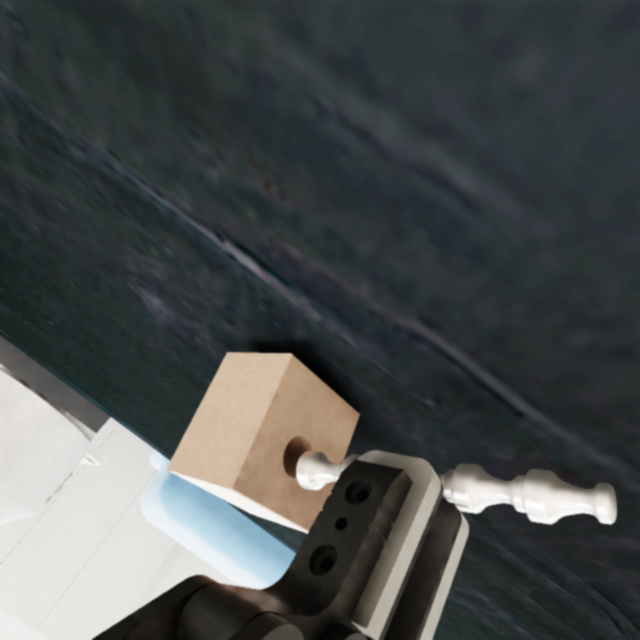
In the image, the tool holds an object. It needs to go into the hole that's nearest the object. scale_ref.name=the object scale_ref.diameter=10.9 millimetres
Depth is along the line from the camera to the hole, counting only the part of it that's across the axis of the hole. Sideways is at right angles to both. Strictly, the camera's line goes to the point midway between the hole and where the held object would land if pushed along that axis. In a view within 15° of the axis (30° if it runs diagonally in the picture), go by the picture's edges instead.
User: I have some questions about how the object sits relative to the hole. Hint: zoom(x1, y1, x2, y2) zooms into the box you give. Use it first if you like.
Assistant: zoom(210, 410, 350, 550)
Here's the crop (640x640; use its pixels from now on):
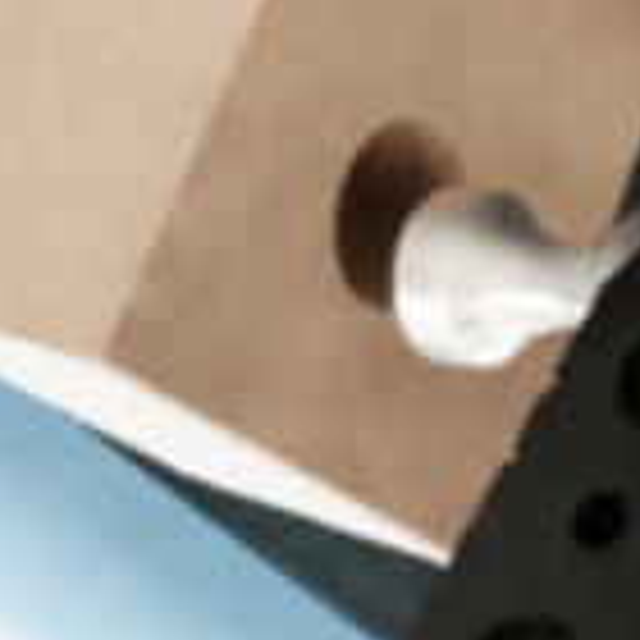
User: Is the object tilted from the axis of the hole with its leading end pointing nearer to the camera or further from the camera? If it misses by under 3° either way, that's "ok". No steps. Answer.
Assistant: ok
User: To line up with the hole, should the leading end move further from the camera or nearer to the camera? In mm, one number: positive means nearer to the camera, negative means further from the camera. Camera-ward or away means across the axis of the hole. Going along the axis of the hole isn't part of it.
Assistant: -8
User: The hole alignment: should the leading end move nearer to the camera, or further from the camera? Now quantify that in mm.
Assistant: Further, 8 mm
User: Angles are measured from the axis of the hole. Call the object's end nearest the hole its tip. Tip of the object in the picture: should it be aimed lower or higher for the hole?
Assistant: higher
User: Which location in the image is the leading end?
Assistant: (446, 272)
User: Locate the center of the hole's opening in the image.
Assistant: (402, 214)
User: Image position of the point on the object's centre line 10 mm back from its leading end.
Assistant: (566, 286)
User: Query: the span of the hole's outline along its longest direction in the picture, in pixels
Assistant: 195 px
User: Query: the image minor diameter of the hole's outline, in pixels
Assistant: 128 px
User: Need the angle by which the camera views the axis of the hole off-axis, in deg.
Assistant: 47°
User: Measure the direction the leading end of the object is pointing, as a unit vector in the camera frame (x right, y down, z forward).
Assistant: [-0.77, 0.10, 0.63]
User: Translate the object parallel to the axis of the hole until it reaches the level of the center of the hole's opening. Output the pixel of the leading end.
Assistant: (312, 242)
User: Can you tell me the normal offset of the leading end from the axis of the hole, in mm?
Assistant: 9 mm
